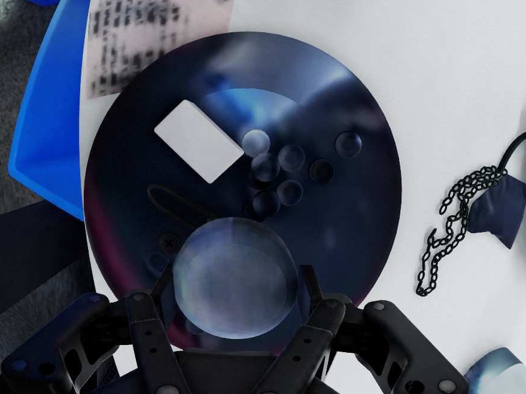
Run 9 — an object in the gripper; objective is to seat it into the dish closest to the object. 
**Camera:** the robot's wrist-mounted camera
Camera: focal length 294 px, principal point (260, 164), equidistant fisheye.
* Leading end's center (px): (234, 272)
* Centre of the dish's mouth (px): (236, 221)
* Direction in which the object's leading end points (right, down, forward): [-0.02, -0.07, 1.00]
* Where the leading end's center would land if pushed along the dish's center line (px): (240, 246)
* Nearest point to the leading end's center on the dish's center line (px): (229, 241)

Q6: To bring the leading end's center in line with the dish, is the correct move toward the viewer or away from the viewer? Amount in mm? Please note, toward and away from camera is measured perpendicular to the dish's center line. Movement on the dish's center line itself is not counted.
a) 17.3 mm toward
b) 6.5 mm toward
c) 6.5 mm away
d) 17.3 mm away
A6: a

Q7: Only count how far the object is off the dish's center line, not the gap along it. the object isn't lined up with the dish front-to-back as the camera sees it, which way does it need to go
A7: forward, toward the camera

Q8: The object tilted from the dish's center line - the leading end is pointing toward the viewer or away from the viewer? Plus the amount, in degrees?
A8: Away, 1.9°
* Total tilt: 2.3°
